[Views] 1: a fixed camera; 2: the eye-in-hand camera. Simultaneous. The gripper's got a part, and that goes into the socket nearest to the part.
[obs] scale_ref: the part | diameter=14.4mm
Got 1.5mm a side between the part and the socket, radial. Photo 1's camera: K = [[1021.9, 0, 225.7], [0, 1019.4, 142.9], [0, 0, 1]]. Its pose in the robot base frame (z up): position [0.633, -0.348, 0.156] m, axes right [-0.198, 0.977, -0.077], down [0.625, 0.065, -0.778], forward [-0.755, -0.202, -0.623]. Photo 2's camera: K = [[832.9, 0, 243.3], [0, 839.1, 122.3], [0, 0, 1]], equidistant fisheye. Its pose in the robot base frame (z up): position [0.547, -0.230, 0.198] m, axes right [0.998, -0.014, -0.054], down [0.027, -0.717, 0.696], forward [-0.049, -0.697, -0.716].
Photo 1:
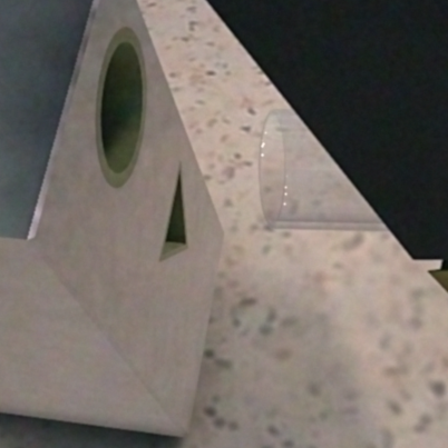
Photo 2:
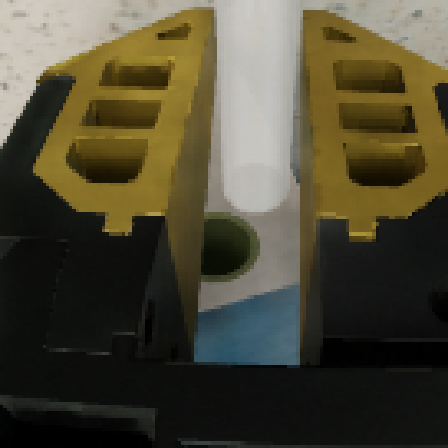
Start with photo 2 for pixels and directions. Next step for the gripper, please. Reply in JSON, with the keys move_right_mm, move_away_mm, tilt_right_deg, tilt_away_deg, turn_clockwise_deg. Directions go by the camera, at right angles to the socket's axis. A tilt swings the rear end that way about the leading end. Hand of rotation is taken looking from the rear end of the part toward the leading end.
{"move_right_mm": -9.4, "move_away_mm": 0.3, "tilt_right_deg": 0, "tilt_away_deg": 5, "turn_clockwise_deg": 0}
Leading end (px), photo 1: [272, 168]
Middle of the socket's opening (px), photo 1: [122, 107]
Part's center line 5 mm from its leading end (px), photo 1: [313, 169]
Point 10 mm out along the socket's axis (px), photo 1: [196, 112]
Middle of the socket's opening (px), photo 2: [215, 246]
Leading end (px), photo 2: [255, 187]
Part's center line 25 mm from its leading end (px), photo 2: [256, 111]
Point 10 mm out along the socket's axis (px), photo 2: [214, 220]
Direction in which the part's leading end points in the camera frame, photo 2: [0.00, 0.65, 0.76]
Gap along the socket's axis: 21.6 mm
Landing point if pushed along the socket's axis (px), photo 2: [255, 246]
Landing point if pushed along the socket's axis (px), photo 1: [101, 155]
